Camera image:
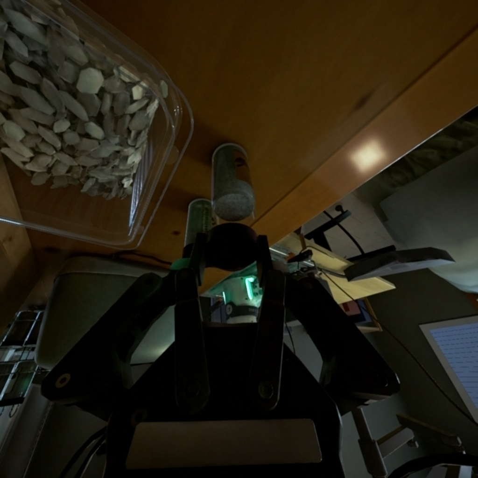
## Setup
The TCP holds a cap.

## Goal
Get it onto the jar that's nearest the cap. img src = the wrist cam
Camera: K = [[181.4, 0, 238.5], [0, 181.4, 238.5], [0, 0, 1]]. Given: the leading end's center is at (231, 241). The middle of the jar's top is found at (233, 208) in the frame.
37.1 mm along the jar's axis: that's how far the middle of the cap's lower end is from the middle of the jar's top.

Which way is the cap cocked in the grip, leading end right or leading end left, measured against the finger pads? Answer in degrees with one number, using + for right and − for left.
-3
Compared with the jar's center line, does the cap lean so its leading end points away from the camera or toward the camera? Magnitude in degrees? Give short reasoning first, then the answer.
Leading end at (231, 241)
10 mm back along its center line: (231, 251)
If it were straight, that would be at (231, 252)
The difference has a component of 0.7 px toward the camera
At about 0.66 px/mm, that's 0.7 / 0.66 = 1.1 mm
Its back end leans asin(1.1 / 10) = 6° that way, so its leading end points away from the camera
=> 6° away
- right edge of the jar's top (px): (253, 207)
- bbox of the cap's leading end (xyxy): [203, 222, 258, 257]
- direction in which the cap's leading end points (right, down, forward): [-0.06, -0.76, 0.65]
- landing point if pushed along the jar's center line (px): (229, 209)
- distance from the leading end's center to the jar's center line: 4.3 mm
